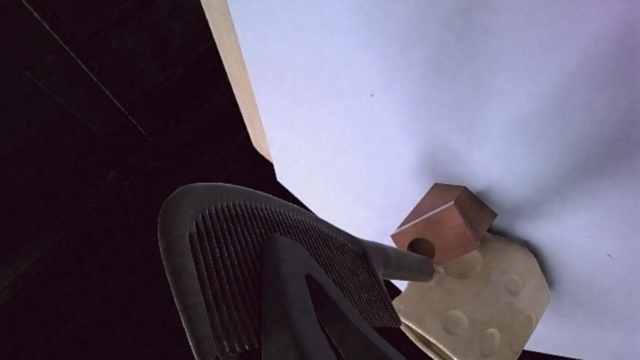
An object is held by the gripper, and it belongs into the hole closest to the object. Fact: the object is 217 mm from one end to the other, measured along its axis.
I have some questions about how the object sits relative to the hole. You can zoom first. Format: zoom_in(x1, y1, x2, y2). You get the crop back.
zoom_in(360, 200, 490, 330)
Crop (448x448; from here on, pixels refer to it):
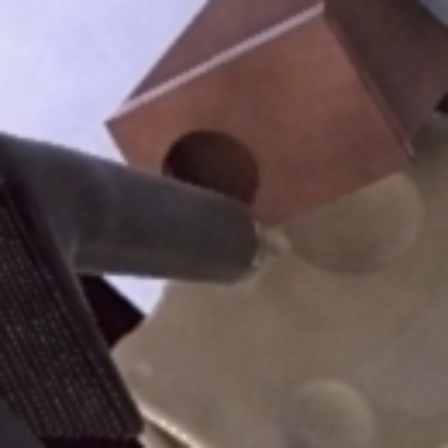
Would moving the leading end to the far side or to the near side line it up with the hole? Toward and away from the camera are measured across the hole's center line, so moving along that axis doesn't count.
near side
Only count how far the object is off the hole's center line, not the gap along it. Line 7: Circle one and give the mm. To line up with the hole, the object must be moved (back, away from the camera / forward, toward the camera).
Forward, toward the camera, 9 mm
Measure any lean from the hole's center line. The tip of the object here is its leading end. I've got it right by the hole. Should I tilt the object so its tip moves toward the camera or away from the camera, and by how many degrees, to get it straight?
Tip toward the camera, 12°
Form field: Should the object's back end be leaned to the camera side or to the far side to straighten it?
The back end should be leaned 12° to the far side.
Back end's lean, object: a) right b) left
b
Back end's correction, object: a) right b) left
a
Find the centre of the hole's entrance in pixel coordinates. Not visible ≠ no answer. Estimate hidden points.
(210, 175)
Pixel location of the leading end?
(224, 240)
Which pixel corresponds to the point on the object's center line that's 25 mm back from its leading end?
(185, 234)
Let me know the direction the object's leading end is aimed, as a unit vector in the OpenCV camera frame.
[0.55, 0.26, 0.79]
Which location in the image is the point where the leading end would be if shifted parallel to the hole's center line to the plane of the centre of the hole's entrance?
(229, 224)
